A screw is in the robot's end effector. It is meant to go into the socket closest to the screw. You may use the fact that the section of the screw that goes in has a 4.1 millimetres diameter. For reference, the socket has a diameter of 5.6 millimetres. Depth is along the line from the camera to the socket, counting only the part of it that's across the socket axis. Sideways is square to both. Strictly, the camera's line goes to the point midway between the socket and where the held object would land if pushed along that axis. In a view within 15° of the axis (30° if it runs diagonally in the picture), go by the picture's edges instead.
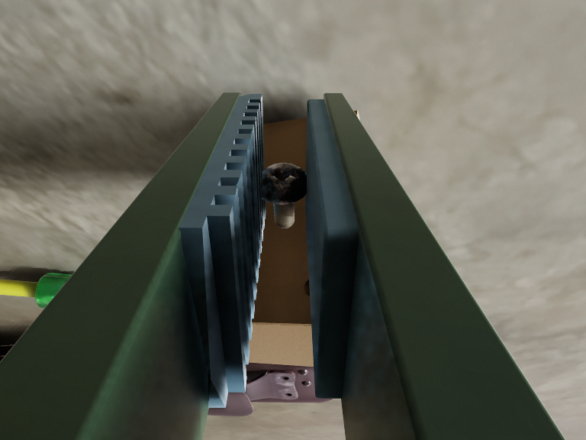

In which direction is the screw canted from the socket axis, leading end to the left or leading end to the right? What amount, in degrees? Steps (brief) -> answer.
Leading end at [284, 221]
10 mm back along its center line: [282, 187]
If it were straight, that would be at [268, 188]
The difference has a component of 13.3 px to the right
At about 5.23 px/mm, that's 13.3 / 5.23 = 2.5 mm
Its tail end leans asin(2.5 / 10) = 14° that way, so its leading end points to the left
=> 14° left
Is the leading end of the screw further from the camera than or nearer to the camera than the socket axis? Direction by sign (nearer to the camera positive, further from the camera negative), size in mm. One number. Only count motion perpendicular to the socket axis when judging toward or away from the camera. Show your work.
Leading end at [284, 221], socket at [314, 286]
Gap along the axis ≈ 24.0 mm
Pushed straight in, it lands at [313, 281]
Its miss has a component of 5.2 px further from the camera
Scale that way ≈ 3.33 px/mm
Offset = 5.2 / 3.33 = 1.6 mm
=> -1.6
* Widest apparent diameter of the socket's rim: 23 px
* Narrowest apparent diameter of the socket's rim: 19 px
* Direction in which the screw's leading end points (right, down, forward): [0.02, 0.66, 0.75]
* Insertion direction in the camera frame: [0.29, 0.63, 0.72]
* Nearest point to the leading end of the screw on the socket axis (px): [285, 227]
